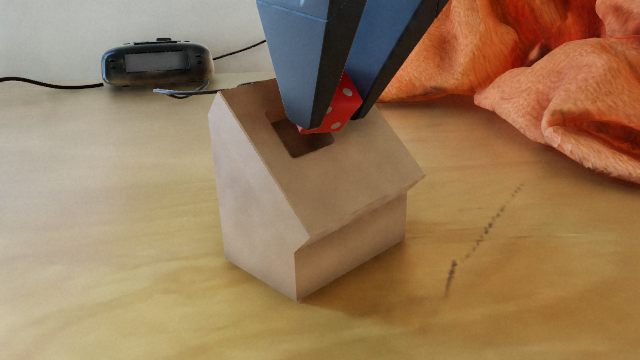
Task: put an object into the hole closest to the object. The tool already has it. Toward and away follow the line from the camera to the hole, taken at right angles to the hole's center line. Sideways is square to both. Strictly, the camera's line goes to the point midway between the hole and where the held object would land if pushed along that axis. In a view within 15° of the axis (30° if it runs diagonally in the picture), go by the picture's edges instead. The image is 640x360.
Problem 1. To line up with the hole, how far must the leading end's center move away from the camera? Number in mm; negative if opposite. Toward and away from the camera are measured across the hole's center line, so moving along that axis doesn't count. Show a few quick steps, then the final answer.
Leading end at [311, 115], hole at [300, 127]
Gap along the axis ≈ 2.4 mm
Pushed straight in, it lands at [308, 119]
Its miss has a component of 11.0 px farther from the camera
Scale that way ≈ 2.28 px/mm
Offset = 11.0 / 2.28 = 4.8 mm
So: -4.8
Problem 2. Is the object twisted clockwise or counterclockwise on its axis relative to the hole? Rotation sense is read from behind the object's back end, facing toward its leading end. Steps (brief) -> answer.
Across its leading end, its midline runs from [303, 97] to [321, 133]
Matched to the hole, that would run from [299, 97] to [324, 132]
So it's rolled about 13° clockwise
So: Clockwise
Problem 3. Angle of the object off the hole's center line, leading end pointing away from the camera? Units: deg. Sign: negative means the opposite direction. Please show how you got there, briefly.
Leading end at [311, 115]
10 mm back along its center line: [326, 93]
If it were straight, that would be at [326, 95]
The difference has a component of 1.5 px farther from the camera
At about 2.24 px/mm, that's 1.5 / 2.24 = 0.7 mm
Its back end leans asin(0.7 / 10) = 4° that way, so its leading end points closer to the camera
So: -4
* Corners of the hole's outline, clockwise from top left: [261, 112], [308, 98], [337, 142], [292, 159]
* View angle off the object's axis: 50°
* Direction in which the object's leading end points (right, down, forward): [-0.45, 0.53, 0.72]
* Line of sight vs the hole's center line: 44°
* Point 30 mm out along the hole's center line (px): [346, 62]
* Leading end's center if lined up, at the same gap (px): [304, 122]
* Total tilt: 4°
